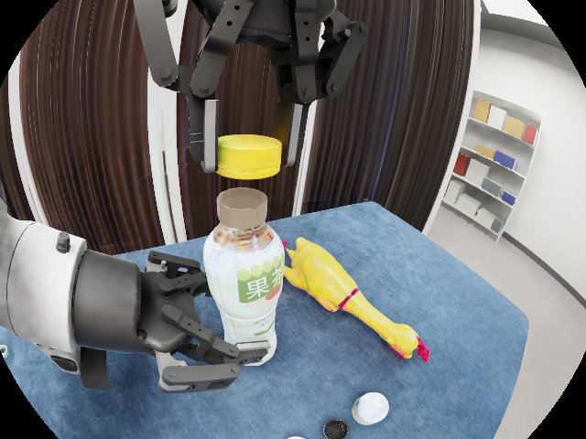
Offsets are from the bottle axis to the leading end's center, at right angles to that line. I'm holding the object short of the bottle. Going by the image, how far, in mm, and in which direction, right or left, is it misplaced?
2 mm, right
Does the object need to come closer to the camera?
No.
